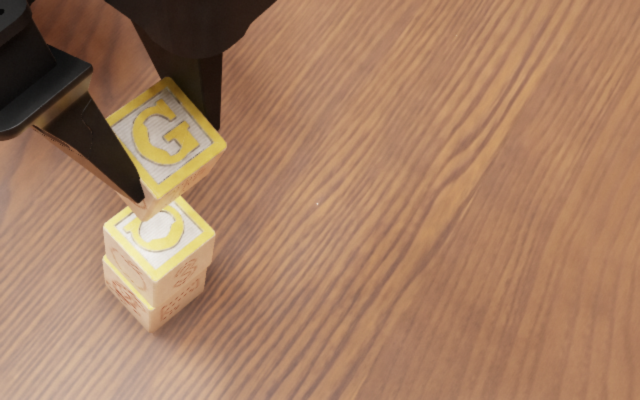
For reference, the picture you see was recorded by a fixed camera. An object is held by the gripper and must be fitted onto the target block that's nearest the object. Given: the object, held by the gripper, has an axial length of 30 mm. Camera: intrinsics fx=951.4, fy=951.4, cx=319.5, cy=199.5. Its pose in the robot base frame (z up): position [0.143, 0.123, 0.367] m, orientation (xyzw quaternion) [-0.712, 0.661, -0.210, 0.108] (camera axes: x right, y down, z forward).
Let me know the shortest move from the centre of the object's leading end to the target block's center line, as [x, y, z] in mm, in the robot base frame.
[-8.7, -4.9, 0.0]
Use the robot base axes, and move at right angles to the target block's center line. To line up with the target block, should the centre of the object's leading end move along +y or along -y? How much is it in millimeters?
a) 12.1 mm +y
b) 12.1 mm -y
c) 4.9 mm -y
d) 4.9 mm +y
c
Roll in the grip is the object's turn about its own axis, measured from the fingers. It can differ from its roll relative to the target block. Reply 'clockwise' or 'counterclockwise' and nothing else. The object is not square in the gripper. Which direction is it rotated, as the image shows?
clockwise
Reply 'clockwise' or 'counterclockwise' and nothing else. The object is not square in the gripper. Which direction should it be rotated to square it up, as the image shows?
counterclockwise
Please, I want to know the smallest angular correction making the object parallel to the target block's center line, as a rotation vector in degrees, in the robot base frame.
[-10, 9, 0]
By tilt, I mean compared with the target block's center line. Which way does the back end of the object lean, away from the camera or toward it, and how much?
Toward the camera, 9.9 degrees.
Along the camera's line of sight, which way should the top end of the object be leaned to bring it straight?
Away from the camera
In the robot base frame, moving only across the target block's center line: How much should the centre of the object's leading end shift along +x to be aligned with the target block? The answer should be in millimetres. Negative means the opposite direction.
-8.7
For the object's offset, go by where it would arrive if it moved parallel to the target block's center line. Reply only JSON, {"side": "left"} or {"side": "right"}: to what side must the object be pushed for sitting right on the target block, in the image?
{"side": "right"}
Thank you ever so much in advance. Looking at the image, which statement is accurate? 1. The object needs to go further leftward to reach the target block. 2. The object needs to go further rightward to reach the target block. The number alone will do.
2
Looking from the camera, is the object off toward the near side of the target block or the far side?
Far side
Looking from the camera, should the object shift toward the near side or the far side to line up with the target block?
Near side
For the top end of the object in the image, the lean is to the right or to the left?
right
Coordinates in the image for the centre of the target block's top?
(159, 229)
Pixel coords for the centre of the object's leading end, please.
(148, 164)
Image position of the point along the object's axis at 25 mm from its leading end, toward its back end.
(160, 140)
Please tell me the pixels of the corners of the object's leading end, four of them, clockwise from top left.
(85, 156), (154, 106), (209, 172), (143, 224)
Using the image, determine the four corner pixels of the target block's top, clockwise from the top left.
(100, 225), (164, 177), (218, 233), (155, 283)
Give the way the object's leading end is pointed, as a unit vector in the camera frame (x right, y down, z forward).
[-0.32, 0.27, 0.91]
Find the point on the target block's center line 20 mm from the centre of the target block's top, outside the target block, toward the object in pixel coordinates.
(160, 206)
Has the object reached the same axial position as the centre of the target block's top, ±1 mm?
no
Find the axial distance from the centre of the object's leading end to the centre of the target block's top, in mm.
33.5 mm
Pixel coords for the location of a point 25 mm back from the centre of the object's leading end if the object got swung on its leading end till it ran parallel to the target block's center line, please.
(148, 127)
